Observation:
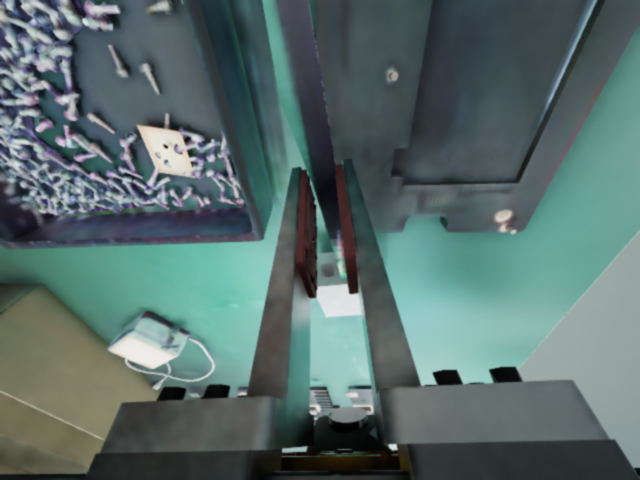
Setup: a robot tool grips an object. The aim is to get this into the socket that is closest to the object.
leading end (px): (343, 271)
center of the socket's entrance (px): (327, 270)
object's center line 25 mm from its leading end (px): (338, 248)
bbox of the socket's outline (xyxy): [321, 262, 333, 277]
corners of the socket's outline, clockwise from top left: (321, 264), (333, 262), (333, 276), (321, 277)
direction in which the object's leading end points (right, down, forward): [0.18, 0.60, 0.78]
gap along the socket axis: 0.9 mm
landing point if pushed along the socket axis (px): (343, 272)
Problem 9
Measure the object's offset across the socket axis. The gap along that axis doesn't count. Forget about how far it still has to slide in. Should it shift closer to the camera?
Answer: No
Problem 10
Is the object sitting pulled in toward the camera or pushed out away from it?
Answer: Pulled in toward the camera, 4.5 mm.
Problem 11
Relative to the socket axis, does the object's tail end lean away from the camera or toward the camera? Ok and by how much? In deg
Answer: 0.7 degrees away
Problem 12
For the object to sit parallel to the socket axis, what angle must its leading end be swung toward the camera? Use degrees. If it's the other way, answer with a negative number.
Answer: -0.7
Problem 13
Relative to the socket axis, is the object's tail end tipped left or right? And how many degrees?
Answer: 0.2 degrees right
